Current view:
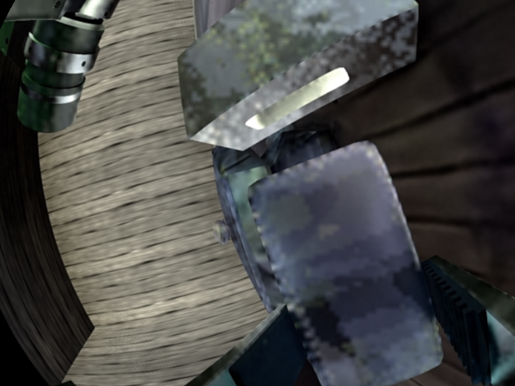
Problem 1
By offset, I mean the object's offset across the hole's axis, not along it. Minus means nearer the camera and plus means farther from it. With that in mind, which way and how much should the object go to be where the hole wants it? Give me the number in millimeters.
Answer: +17.6 mm

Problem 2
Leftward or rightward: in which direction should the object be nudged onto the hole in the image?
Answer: Rightward

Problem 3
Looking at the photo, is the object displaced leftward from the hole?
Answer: Yes

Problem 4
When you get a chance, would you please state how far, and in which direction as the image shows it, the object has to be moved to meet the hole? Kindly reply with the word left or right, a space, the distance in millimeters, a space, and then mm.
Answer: right 5.1 mm
